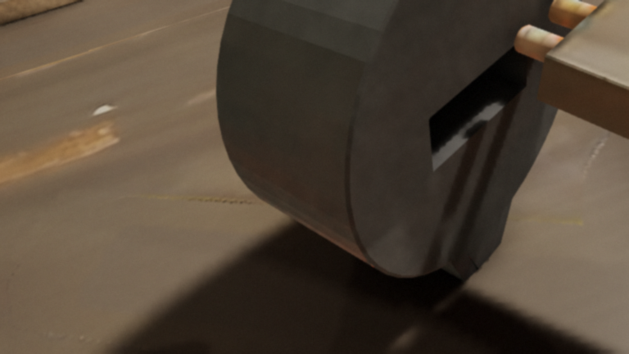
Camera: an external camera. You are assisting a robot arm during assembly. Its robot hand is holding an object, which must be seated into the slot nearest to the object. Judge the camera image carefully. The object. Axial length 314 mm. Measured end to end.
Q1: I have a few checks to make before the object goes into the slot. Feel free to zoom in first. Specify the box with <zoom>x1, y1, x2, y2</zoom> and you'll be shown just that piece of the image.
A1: <zoom>309, 0, 629, 320</zoom>
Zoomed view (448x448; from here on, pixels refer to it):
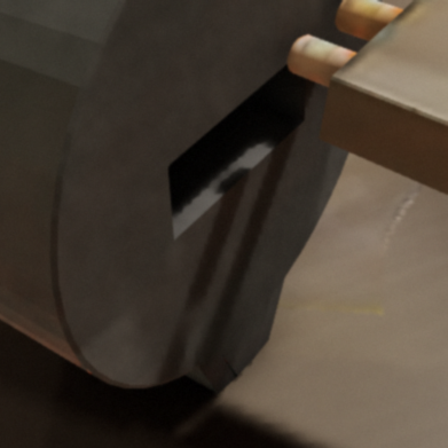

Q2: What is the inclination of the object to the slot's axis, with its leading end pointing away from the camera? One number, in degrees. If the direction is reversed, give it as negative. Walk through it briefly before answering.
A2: Leading end at (320, 31)
20 mm back along its center line: (406, 63)
If it were straight, that would be at (408, 53)
The difference has a component of 3.0 px away from the camera
At about 1.78 px/mm, that's 3.0 / 1.78 = 1.7 mm
Its tail end leans asin(1.7 / 20) = 5° that way, so its leading end points towards the camera
Answer: -5

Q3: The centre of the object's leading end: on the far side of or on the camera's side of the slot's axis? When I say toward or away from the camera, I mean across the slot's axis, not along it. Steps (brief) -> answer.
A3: Leading end at (320, 31), slot at (242, 141)
Gap along the axis ≈ 2.4 mm
Pushed straight in, it lands at (310, 28)
Its miss has a component of 25.8 px away from the camera
Scale that way ≈ 2.1 px/mm
Offset = 25.8 / 2.1 = 12.3 mm
Answer: far side

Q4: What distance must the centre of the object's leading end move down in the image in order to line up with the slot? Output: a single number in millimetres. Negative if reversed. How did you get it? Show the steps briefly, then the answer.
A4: Leading end at (320, 31), slot at (242, 141)
Gap along the axis ≈ 2.4 mm
Pushed straight in, it lands at (310, 28)
Its miss has a component of 127.8 px up in the image
Scale that way ≈ 4.73 px/mm
Offset = 127.8 / 4.73 = 27.0 mm
Answer: 27.0
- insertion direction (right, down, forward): [-0.70, -0.37, 0.61]
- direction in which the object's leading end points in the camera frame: [-0.72, -0.45, 0.52]
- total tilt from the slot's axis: 7°
